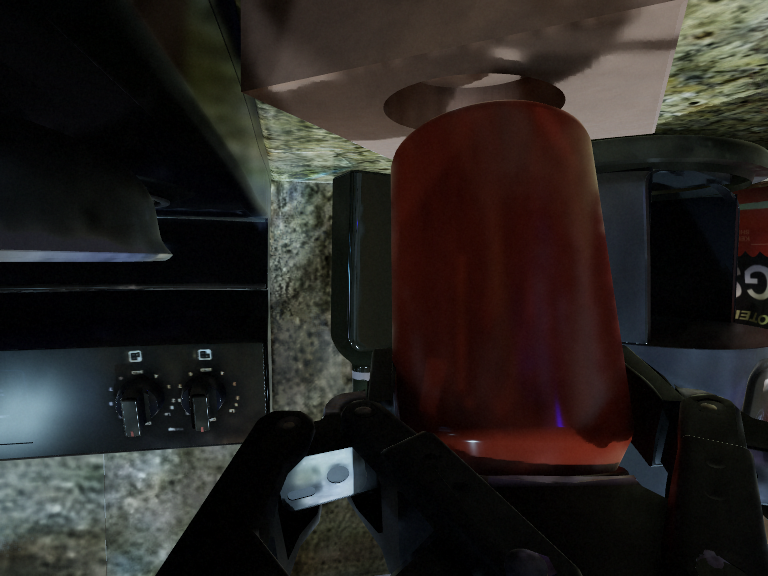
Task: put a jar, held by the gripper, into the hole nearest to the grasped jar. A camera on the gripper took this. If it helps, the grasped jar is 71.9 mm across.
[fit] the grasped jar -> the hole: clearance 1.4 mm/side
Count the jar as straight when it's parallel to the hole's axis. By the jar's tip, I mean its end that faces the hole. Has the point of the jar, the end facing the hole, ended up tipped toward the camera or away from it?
Away from it
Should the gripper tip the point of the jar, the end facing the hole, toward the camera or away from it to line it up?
Toward the camera
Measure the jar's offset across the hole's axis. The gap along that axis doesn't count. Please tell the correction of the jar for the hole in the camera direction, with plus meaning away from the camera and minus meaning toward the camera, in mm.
+22.7 mm
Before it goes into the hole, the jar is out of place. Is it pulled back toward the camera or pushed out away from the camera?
Pulled back
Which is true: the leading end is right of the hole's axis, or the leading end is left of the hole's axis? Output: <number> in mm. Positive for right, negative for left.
6.4
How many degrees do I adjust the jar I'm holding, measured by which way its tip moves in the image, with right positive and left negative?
5°
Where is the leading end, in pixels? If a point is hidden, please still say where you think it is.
(485, 158)
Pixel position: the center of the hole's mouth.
(470, 109)
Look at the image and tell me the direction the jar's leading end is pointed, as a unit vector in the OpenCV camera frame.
[0.00, -0.96, 0.28]
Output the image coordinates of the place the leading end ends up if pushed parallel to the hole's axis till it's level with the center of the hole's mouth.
(488, 88)
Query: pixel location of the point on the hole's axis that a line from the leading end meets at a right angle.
(469, 170)
